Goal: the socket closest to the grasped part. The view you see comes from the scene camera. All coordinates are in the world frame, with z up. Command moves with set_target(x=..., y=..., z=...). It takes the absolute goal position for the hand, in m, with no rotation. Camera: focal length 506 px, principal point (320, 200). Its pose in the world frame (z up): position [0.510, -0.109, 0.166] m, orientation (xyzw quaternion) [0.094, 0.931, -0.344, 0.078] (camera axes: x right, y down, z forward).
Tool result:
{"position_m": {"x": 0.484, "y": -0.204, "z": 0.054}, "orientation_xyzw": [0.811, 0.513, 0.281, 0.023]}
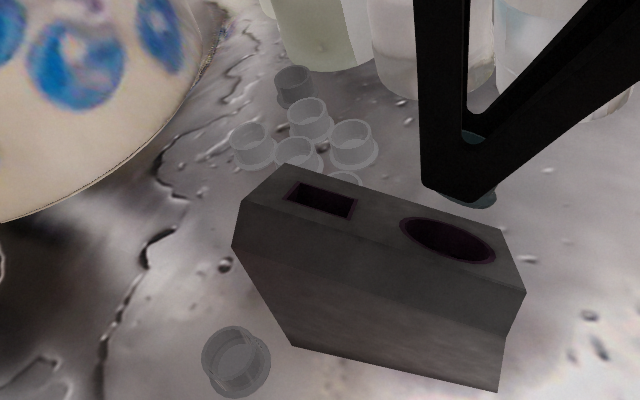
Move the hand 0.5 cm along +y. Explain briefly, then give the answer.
Now at {"x": 0.484, "y": -0.204, "z": 0.054}
Move by {"x": 0.000, "y": 0.005, "z": 0.000}
x: 0.484 + 0.000 = 0.484
y: -0.204 + 0.005 = -0.199
z: 0.054 + 0.000 = 0.054
Final answer: set_target(x=0.484, y=-0.199, z=0.054)
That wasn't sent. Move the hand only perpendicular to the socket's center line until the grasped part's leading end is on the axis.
set_target(x=0.485, y=-0.196, z=0.059)
